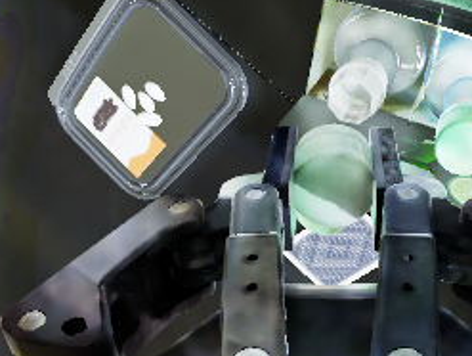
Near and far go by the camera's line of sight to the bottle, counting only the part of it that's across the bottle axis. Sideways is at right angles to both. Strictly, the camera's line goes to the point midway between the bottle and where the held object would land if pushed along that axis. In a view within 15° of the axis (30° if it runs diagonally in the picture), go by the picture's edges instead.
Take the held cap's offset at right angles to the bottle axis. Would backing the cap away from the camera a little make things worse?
No
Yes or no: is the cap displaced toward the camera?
Yes
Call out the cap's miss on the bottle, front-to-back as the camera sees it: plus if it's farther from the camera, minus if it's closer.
-7.2 mm
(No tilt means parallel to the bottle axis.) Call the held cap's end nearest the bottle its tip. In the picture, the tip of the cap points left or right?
left
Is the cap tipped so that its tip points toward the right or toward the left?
Its tip points toward the left.
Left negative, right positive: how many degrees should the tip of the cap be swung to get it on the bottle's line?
12°
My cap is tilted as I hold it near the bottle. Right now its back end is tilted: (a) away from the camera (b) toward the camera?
b
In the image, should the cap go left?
Yes
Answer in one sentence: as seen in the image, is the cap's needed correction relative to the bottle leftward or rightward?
Its needed correction is leftward.
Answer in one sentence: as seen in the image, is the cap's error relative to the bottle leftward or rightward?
Its error is rightward.
